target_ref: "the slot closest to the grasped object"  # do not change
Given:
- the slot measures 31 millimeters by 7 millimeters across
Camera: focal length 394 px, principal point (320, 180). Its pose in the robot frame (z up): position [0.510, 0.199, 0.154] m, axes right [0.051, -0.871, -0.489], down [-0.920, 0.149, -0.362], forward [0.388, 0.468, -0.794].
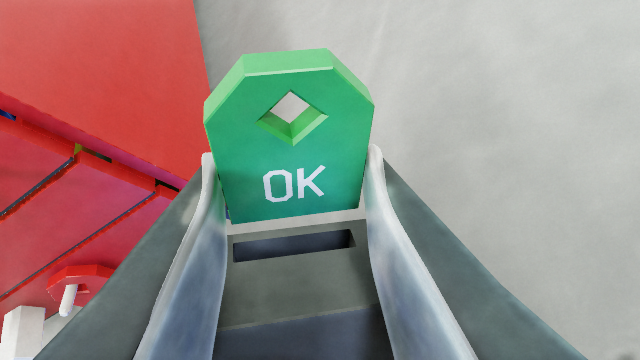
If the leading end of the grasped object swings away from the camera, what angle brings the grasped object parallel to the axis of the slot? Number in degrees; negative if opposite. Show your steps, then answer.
If it were straight, the grasped object would be seen about 52° from end-on
It's seen about 36° from end-on
Its rear end leans 52 - 36 = 16° nearer to the camera, so its leading end points further from the camera
Final answer: -16
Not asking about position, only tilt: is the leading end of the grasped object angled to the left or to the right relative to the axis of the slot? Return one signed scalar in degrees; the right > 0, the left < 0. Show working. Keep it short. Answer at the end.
Leading end at (294, 206)
30 mm back along its center line: (289, 108)
If it were straight, that would be at (290, 86)
The difference has a component of 1.6 px to the left
At about 5.33 px/mm, that's 1.6 / 5.33 = 0.3 mm
Its rear end leans asin(0.3 / 30) = 1° that way, so its leading end points to the right
Final answer: 1
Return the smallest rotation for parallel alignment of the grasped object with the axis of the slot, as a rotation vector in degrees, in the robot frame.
[-1, 13, 8]
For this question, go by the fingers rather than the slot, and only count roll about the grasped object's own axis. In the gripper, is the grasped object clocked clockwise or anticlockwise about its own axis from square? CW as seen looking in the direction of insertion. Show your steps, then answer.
Across its leading end, its midline runs from (231, 214) to (355, 199)
Square in the fingers, that would run from (231, 209) to (357, 203)
So it's rolled about 6° anticlockwise
Final answer: anticlockwise
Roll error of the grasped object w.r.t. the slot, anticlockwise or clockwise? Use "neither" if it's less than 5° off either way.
neither
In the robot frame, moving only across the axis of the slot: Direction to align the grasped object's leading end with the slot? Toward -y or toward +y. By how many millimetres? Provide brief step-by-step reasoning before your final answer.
Move to the right ≈ -0.4 mm, along [0.11, -0.84, -0.53]
Move further from the camera ≈ -0.1 mm, along [0.83, 0.37, -0.41]
y: -0.4 × -0.84 + -0.1 × 0.37 = 0.3 mm
Final answer: +y, 0.3 mm
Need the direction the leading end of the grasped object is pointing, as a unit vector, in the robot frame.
[-0.30, 0.47, -0.83]
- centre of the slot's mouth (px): (294, 244)
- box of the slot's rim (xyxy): [232, 228, 356, 262]
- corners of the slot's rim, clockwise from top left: (232, 243), (350, 228), (356, 246), (233, 262)
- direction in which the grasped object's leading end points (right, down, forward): [-0.02, 0.64, 0.77]
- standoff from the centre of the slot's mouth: 12.2 mm
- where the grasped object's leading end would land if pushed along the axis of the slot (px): (296, 244)
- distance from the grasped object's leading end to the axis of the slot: 0.4 mm
